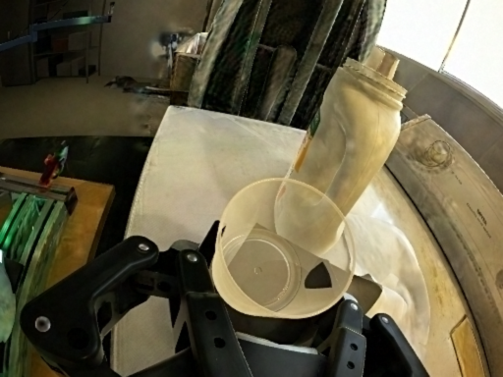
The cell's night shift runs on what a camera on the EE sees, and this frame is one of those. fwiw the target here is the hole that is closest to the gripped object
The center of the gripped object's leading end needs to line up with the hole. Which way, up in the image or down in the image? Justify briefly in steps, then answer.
Leading end at (257,271), hole at (285,300)
Gap along the axis ≈ 8.3 mm
Pushed straight in, it lands at (253,276)
Its miss has a component of 22.4 px up in the image
Scale that way ≈ 1.32 px/mm
Offset = 22.4 / 1.32 = 17.0 mm
So: down
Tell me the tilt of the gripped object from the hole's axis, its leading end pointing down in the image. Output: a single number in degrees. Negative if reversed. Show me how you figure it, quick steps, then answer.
Leading end at (257,271)
50 mm back along its center line: (286,247)
If it were straight, that would be at (288,227)
The difference has a component of 19.1 px down in the image
At about 1.75 px/mm, that's 19.1 / 1.75 = 10.9 mm
Its back end leans asin(10.9 / 50) = 13° that way, so its leading end points up in the image
So: -13
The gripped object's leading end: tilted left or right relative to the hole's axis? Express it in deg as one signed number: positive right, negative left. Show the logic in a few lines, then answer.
Leading end at (257,271)
50 mm back along its center line: (286,247)
If it were straight, that would be at (288,227)
The difference has a component of 3.0 px left
At about 1.94 px/mm, that's 3.0 / 1.94 = 1.5 mm
Its back end leans asin(1.5 / 50) = 2° that way, so its leading end points right
So: 2
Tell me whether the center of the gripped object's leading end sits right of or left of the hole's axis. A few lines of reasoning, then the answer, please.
Leading end at (257,271), hole at (285,300)
Gap along the axis ≈ 8.3 mm
Pushed straight in, it lands at (253,276)
Its miss has a component of 31.0 px left
Scale that way ≈ 1.38 px/mm
Offset = 31.0 / 1.38 = 22.5 mm
So: left
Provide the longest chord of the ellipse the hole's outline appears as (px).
91 px
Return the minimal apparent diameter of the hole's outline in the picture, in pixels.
81 px
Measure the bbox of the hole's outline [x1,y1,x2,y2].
[239, 260, 325, 346]
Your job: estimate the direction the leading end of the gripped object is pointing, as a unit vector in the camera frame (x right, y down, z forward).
[-0.25, 0.55, 0.80]
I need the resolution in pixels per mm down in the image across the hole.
1.3
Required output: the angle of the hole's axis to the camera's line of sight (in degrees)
30°
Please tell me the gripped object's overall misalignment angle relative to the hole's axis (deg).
13°
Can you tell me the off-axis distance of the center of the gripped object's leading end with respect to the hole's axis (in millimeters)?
28.2 mm
